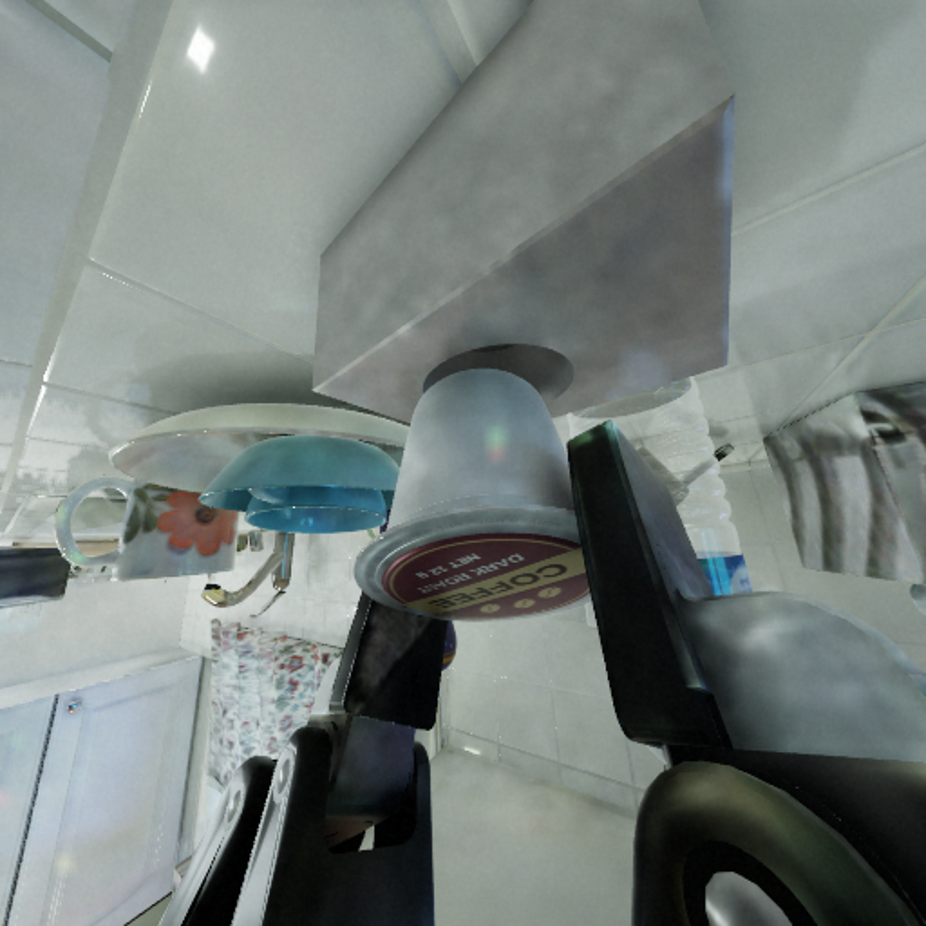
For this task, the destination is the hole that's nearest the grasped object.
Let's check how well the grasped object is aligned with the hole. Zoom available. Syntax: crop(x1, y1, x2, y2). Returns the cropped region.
crop(240, 190, 620, 570)
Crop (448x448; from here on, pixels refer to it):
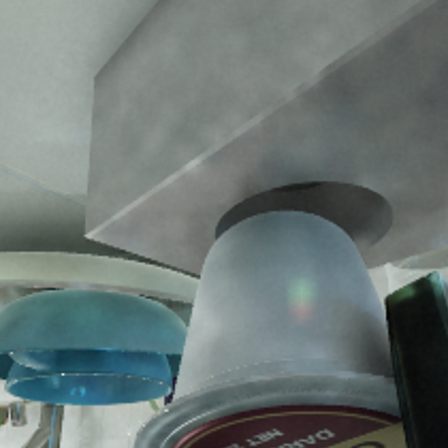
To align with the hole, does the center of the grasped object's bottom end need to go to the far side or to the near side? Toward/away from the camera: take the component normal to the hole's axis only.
near side
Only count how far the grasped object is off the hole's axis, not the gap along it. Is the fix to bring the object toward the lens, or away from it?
Toward the lens, 3.0 mm.
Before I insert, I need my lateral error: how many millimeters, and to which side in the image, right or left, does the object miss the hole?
5.8 mm, left
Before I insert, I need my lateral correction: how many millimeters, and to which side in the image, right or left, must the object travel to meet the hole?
5.8 mm, right
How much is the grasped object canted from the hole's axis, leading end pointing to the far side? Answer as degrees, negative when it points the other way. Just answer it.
27
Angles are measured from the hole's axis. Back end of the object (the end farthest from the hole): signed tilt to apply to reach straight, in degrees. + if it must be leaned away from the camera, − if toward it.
27°
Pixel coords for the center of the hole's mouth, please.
(302, 235)
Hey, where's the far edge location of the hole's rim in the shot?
(302, 268)
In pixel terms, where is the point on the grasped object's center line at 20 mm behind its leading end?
(286, 341)
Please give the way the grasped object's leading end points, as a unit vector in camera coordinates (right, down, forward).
[-0.02, -0.75, 0.66]
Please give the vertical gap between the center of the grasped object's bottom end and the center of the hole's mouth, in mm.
8.7
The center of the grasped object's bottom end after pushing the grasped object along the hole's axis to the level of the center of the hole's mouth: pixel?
(279, 243)
